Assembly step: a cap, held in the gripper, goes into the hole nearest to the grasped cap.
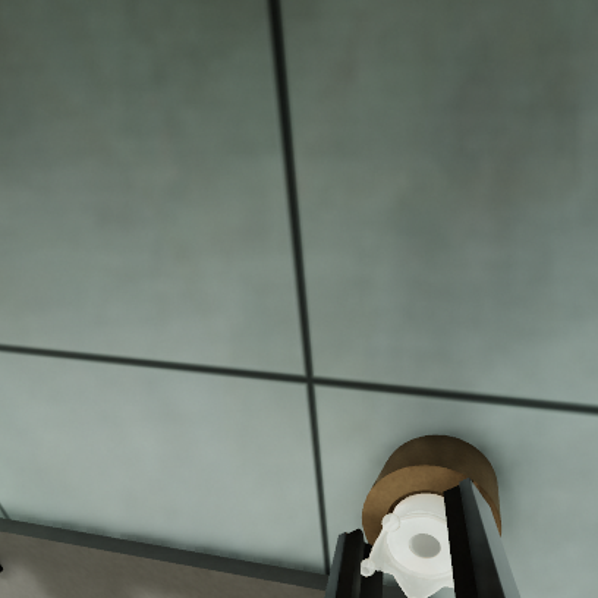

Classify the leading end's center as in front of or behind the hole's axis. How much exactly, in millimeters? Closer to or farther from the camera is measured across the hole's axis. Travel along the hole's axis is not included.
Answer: 3.4 mm in front

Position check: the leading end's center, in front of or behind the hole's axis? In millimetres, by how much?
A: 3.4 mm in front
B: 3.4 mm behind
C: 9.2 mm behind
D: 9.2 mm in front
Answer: A

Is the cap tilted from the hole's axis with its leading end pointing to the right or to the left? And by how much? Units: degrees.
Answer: 1 degree right
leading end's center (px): (429, 527)
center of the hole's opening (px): (428, 529)
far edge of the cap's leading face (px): (422, 556)
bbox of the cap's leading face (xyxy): [391, 493, 469, 557]
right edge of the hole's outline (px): (473, 539)
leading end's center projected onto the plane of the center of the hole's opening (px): (429, 523)
